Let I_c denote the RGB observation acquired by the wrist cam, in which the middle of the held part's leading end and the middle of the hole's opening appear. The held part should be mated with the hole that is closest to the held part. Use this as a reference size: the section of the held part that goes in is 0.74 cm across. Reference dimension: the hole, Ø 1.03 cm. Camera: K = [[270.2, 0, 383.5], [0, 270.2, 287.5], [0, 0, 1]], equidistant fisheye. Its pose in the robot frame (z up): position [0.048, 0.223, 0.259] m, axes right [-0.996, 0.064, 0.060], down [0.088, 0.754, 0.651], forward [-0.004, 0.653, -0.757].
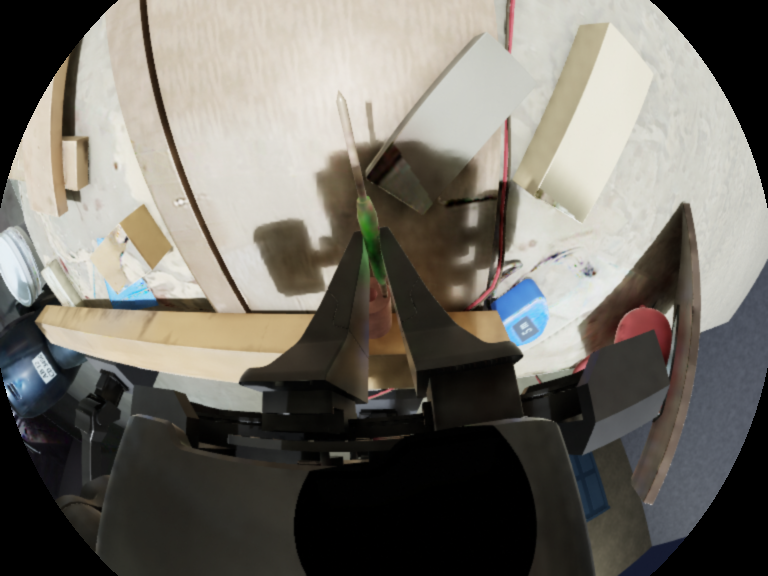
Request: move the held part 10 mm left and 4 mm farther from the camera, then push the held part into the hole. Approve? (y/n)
No. Swing the held part's tail end 4° right, pivoting on its leading end. Then make that move, and slide it straight in.

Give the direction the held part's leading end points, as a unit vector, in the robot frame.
[-0.08, 0.96, -0.26]

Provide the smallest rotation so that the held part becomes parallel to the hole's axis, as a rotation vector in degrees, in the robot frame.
[-1, -1, -4]

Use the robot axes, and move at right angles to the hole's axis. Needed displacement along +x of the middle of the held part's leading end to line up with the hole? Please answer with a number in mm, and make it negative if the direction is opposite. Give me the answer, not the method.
10
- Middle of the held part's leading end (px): (385, 296)
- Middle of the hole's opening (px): (368, 294)
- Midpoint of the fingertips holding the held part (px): (370, 236)
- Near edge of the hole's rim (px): (369, 302)
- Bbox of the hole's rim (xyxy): [360, 287, 377, 302]
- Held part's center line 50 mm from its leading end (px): (371, 236)
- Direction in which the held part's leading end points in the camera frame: [0.12, 0.55, 0.83]
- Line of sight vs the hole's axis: 32°
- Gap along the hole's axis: 3 mm
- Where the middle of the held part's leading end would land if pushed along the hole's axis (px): (385, 298)
